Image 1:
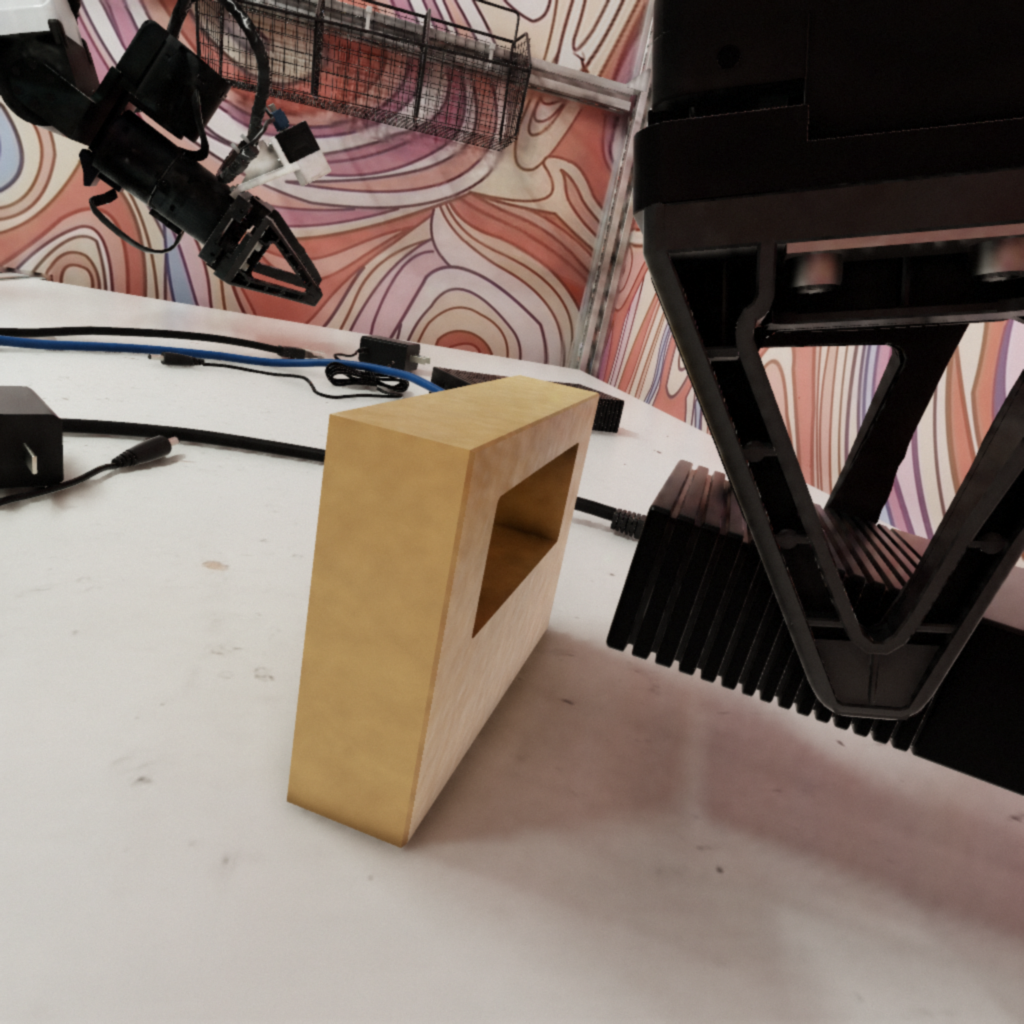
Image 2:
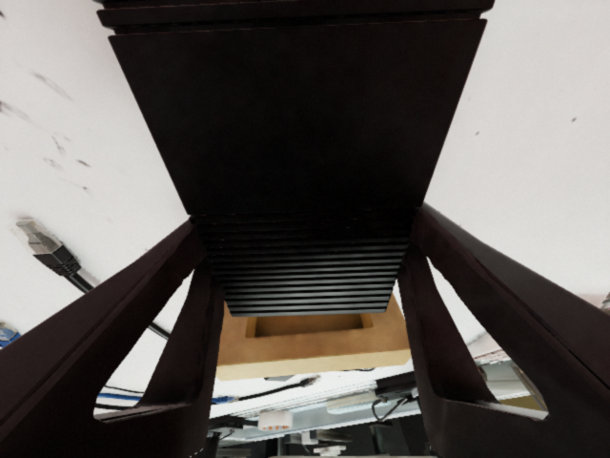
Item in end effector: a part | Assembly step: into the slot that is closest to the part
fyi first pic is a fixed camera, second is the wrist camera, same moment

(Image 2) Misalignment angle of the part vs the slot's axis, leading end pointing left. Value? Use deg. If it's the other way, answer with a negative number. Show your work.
Leading end at (307, 290)
50 mm back along its center line: (303, 197)
If it were straight, that would be at (302, 202)
The difference has a component of 1.3 px right
At about 3.05 px/mm, that's 1.3 / 3.05 = 0.4 mm
Its rear end leans asin(0.4 / 50) = 0° that way
=> 0

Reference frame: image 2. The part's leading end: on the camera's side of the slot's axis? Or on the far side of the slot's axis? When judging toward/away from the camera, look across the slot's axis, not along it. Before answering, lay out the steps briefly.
Image 2: leading end at (307, 290), slot at (307, 307)
Image 1: leading end at (645, 534), slot at (534, 524)
Let g be the gap along the axis, d the offset away from image 2's camera, and s the offset to the right in image 2
s ≈ 0.4 mm
In image 2 it looks 7.8 mm out along the axis: 0.48 g + 0.88 d = 7.8
In image 1 it looks 23.5 mm out along the axis: 0.98 g + 0.06 d - 0.19 s = 23.5
Solving: g = 24.3 mm, d = -4.4 mm
=> Camera's side

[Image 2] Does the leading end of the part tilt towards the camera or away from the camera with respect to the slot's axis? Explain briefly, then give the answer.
Leading end at (307, 290)
50 mm back along its center line: (303, 197)
If it were straight, that would be at (302, 202)
The difference has a component of 4.8 px away from the camera
At about 1.63 px/mm, that's 4.8 / 1.63 = 2.9 mm
Its rear end leans asin(2.9 / 50) = 3° that way, so its leading end points towards the camera
=> Towards

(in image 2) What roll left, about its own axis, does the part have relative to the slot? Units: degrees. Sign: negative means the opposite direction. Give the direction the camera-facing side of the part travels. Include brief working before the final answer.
Across its leading end, its midline runs from (238, 292) to (377, 288)
Matched to the slot, that would run from (237, 295) to (376, 285)
So it's rolled about 3° left
=> +3
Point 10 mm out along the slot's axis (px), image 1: (577, 535)
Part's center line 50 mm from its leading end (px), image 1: (888, 615)
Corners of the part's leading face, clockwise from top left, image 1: (677, 456), (645, 554), (599, 646), (646, 502)
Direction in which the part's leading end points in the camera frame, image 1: [-0.92, -0.31, 0.23]
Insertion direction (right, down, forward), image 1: [-0.94, -0.26, 0.23]
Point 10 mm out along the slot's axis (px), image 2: (307, 298)
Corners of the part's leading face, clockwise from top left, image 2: (244, 271), (369, 267), (386, 314), (230, 319)
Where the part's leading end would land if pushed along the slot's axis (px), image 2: (309, 315)
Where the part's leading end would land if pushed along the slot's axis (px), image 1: (538, 505)

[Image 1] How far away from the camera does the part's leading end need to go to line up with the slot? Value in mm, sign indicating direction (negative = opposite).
+1.6

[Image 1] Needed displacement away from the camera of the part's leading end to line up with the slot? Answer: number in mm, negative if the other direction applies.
+1.6
